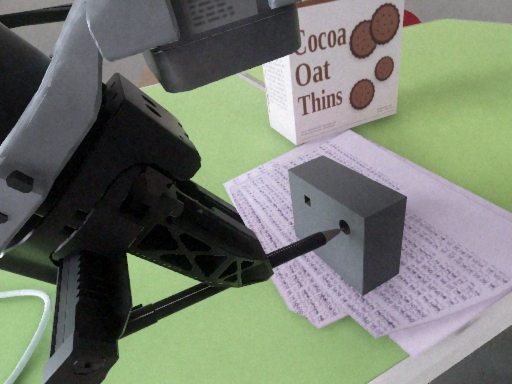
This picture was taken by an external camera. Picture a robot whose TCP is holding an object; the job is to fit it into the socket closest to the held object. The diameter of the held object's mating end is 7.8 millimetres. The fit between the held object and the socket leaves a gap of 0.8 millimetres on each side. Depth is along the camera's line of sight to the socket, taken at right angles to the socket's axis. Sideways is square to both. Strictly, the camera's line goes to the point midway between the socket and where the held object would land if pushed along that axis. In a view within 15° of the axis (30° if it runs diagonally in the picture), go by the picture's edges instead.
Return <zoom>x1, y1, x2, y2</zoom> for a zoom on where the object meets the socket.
<zoom>270, 190, 370, 290</zoom>
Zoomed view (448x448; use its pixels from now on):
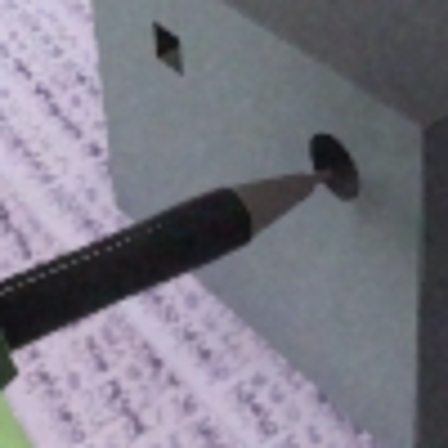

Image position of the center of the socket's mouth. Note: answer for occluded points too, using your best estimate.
(334, 166)

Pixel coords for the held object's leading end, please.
(330, 172)

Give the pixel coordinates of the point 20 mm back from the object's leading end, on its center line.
(205, 227)

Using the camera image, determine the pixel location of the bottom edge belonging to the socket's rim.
(353, 200)

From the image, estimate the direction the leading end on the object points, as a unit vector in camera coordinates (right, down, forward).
[0.87, -0.29, 0.40]

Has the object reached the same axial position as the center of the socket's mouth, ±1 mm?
Yes

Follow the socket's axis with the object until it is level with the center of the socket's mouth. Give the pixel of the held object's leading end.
(335, 169)

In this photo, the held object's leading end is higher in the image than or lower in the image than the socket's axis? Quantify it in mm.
0.4 mm lower

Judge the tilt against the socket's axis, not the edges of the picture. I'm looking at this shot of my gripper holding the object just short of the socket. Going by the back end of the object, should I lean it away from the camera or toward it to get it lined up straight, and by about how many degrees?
Away from the camera, 5°

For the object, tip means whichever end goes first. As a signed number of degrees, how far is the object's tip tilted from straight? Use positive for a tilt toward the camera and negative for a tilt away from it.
-5°

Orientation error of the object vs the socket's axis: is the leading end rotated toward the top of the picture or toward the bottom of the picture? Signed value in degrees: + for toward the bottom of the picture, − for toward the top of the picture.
3
